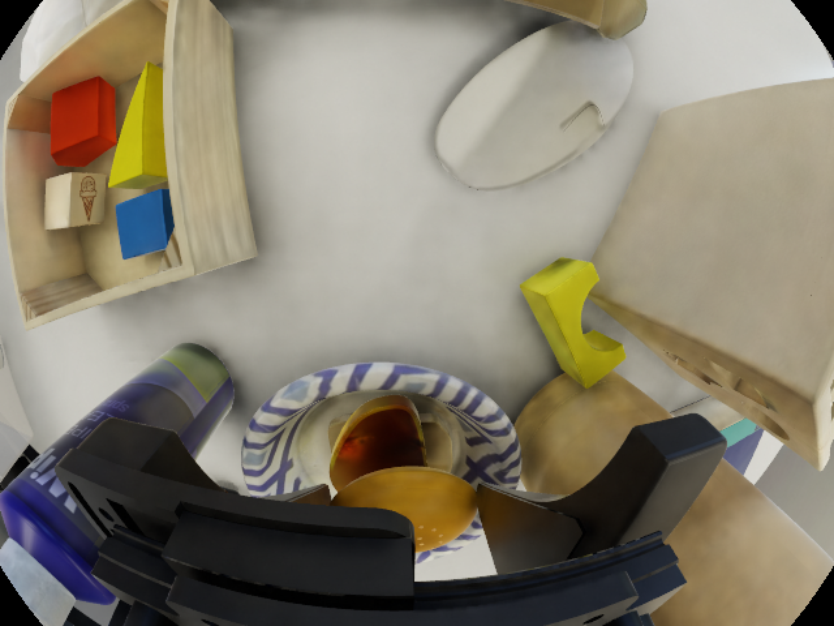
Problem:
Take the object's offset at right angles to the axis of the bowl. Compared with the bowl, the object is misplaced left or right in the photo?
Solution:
Right
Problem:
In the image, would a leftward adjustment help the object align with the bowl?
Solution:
Yes
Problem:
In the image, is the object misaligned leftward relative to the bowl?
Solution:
No
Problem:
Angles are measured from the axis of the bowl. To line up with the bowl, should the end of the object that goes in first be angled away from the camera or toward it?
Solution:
away
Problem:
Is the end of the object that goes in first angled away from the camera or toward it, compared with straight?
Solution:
toward
